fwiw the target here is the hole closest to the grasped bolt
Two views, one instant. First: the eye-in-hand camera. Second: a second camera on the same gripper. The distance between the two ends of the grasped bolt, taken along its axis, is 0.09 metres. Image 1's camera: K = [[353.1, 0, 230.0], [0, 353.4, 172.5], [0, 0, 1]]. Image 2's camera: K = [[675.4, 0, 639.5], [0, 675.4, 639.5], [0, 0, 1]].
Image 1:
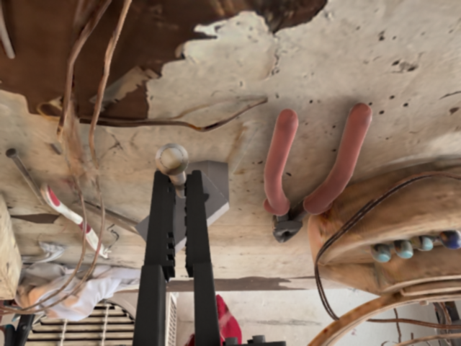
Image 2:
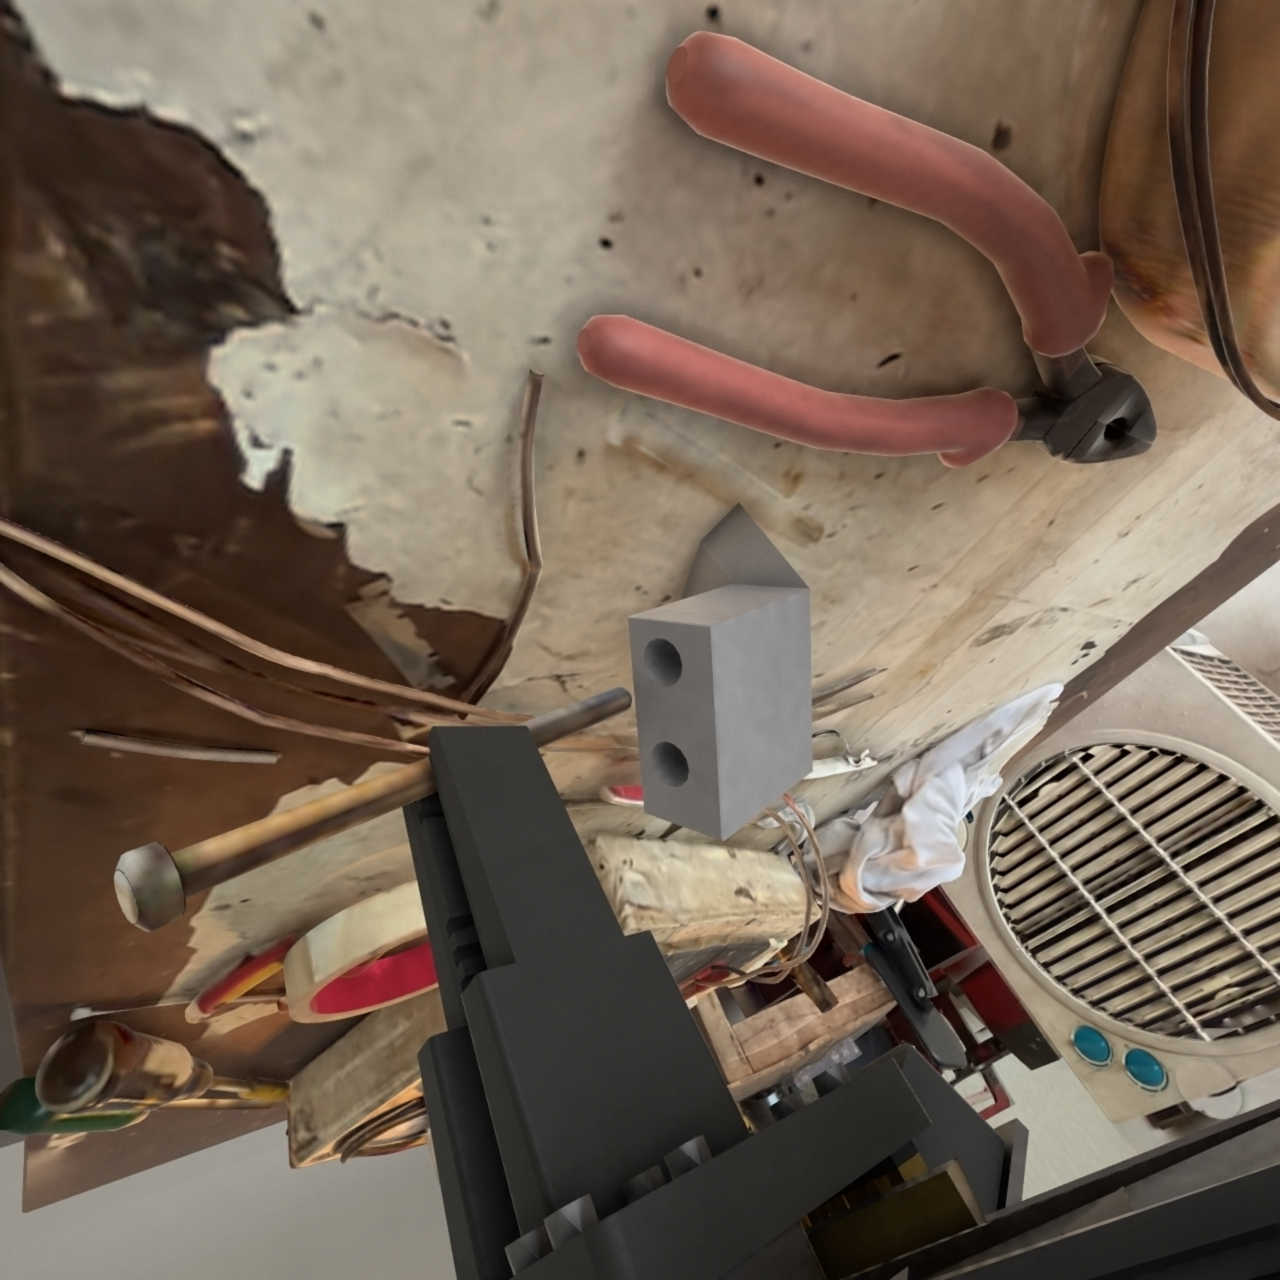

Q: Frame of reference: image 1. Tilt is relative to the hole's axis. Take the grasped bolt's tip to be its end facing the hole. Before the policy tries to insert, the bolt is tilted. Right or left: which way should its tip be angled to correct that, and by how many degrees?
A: Right, 6 degrees
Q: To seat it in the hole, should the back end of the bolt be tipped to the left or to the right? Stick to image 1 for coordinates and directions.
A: left
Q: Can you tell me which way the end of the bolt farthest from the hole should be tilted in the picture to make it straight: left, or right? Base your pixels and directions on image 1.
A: Left
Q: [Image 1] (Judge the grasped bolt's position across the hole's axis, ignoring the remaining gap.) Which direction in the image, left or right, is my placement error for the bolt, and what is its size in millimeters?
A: Left, 8 mm
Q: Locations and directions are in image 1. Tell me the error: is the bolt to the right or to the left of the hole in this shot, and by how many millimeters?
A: To the left, 8 millimeters
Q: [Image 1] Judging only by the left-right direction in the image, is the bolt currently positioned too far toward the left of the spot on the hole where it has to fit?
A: Yes
